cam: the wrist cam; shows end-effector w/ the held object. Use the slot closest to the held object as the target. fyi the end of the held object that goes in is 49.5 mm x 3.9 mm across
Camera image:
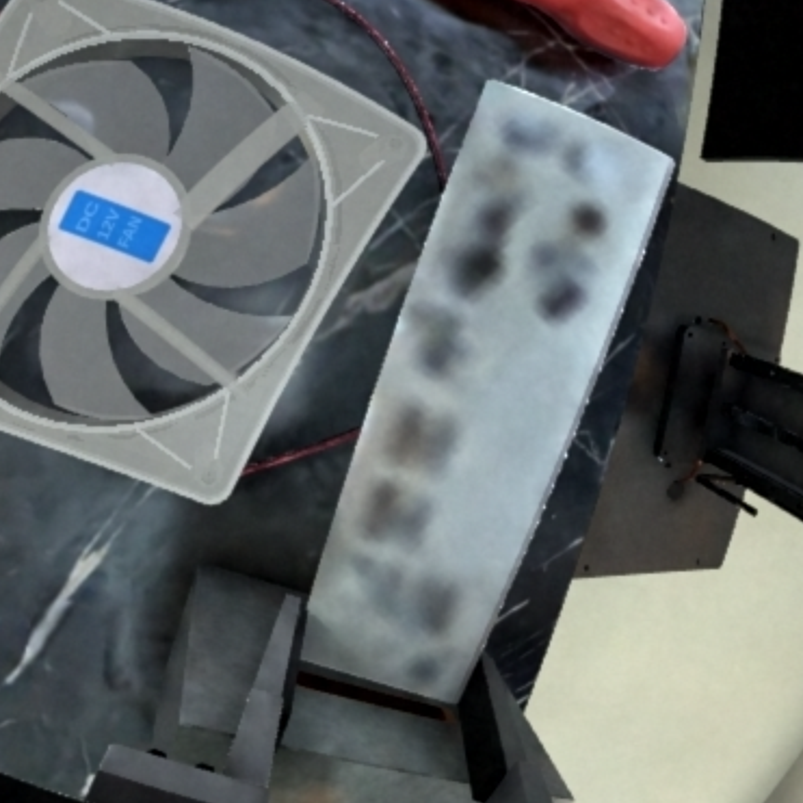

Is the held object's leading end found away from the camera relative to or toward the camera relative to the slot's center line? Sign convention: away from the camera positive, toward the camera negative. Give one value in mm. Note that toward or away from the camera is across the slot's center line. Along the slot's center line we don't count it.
-1.6
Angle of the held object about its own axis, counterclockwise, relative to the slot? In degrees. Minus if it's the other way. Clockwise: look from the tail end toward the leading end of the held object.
-15
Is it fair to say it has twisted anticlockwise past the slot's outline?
No
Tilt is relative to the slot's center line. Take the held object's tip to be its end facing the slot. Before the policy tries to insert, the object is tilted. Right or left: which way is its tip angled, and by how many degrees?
Right, 7 degrees
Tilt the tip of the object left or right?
Left
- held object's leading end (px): (376, 680)
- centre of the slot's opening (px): (368, 696)
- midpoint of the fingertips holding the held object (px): (385, 647)
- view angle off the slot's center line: 60°
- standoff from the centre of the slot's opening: 6.7 mm
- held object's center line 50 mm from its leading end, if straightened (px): (459, 525)
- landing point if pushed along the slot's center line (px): (367, 698)
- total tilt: 7°
